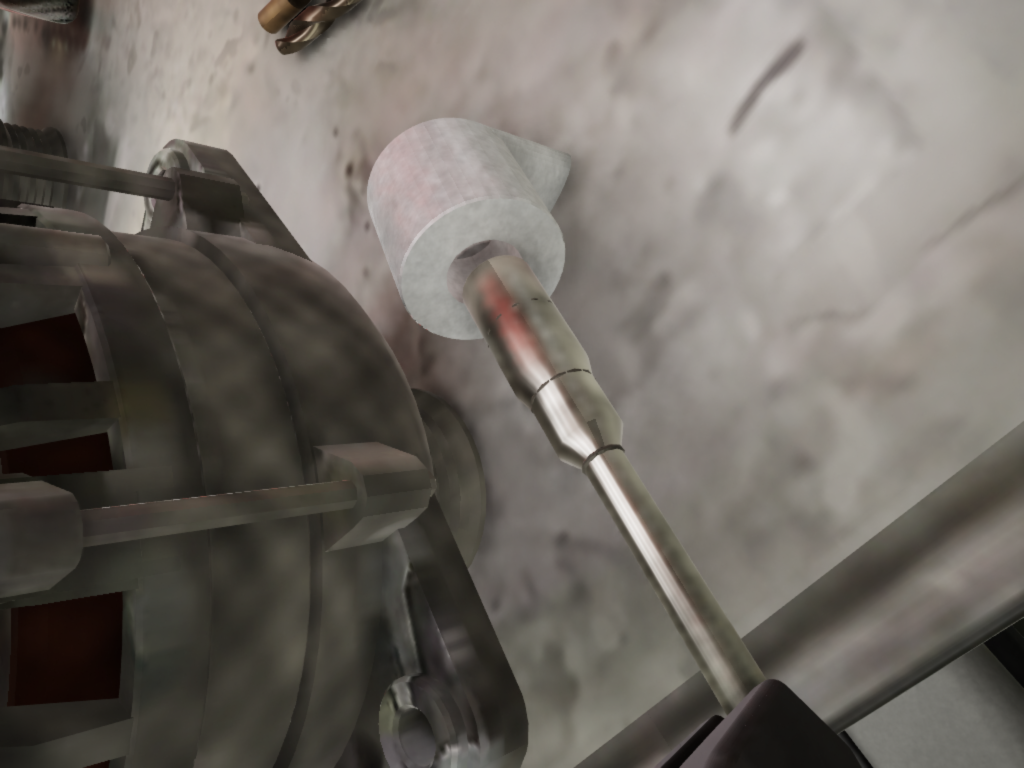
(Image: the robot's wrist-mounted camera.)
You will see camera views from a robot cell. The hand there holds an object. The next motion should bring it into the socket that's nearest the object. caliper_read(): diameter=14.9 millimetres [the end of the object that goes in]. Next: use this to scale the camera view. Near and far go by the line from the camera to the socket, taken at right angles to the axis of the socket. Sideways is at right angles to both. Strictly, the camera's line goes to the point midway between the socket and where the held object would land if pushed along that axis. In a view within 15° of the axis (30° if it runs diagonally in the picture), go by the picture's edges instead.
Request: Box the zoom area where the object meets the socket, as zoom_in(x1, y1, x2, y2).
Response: zoom_in(400, 190, 680, 470)
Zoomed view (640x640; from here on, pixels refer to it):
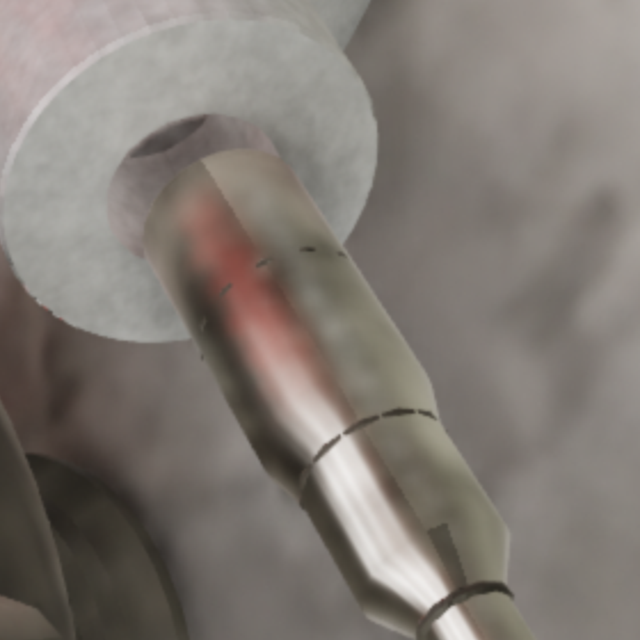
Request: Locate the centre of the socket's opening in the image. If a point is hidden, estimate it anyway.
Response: [194, 191]
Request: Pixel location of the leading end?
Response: [217, 210]
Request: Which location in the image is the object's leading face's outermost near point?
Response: [191, 157]
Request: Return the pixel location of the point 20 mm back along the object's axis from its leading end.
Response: [315, 372]
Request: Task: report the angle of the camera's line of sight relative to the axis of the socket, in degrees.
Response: 40
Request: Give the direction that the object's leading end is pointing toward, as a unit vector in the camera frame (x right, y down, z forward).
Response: [-0.41, -0.72, 0.56]
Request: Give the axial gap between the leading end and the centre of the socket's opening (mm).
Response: 1.6
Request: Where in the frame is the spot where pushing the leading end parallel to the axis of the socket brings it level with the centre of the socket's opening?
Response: [212, 200]
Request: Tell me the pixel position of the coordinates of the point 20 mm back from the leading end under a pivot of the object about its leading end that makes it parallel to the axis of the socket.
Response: [293, 359]
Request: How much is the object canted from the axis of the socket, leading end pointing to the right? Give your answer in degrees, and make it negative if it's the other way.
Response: -3
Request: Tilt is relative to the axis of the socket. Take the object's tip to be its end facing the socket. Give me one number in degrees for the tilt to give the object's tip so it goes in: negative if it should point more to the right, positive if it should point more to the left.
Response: -3°
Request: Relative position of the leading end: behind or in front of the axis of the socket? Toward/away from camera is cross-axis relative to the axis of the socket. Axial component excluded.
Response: behind
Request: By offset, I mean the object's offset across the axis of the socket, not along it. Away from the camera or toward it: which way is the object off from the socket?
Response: away
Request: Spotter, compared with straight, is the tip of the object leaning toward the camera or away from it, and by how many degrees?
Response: Toward the camera, 8°
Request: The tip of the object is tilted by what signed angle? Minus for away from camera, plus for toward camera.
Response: +8°
